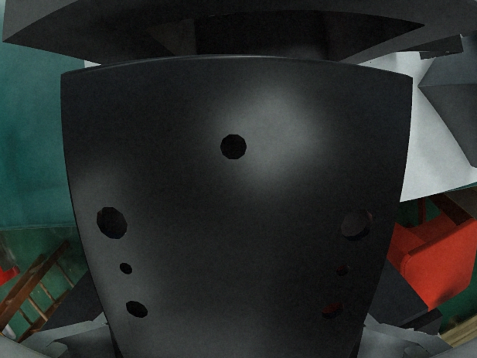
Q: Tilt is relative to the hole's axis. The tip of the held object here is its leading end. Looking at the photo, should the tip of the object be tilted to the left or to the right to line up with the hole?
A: To the left.

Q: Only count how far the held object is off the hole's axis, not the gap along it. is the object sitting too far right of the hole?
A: no

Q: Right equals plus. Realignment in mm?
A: 13.4 mm

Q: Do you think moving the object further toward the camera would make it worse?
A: Yes

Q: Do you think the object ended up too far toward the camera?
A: Yes
